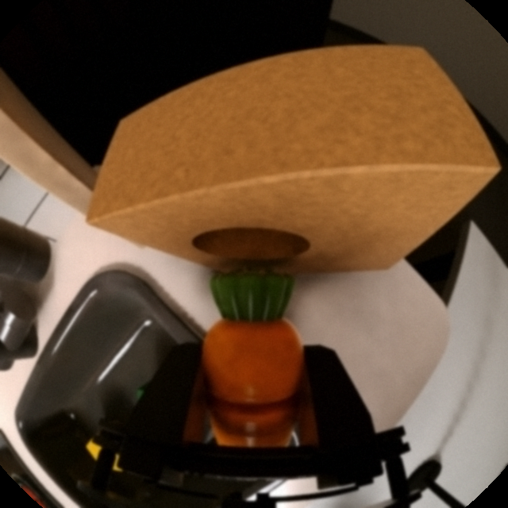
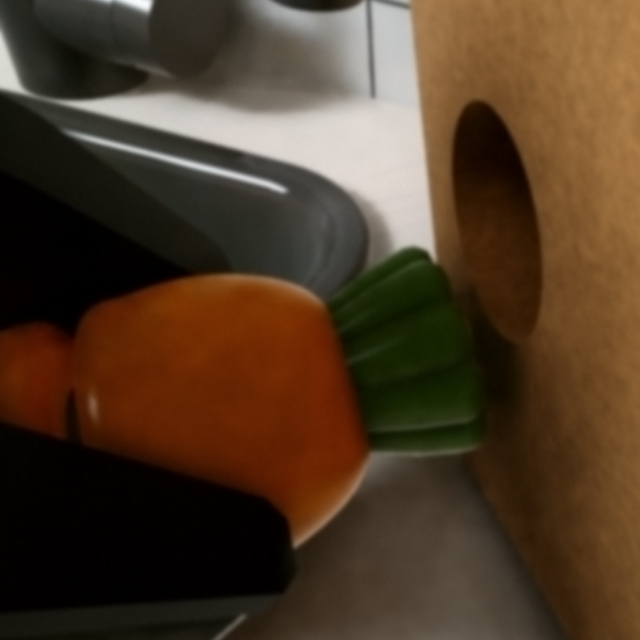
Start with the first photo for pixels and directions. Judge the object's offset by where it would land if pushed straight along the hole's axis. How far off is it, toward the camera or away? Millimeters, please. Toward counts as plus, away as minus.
-21.0 mm
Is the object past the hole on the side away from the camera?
Yes
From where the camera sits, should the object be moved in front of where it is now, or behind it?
in front
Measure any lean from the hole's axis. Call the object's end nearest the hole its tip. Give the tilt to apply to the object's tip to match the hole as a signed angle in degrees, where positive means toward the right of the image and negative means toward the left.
+2°
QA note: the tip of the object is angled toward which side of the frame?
Left
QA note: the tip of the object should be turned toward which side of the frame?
Right
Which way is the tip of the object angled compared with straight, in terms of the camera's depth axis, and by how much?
Toward the camera, 4°
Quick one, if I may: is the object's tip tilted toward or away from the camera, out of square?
Toward
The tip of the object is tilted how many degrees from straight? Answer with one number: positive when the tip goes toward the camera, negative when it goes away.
+4°
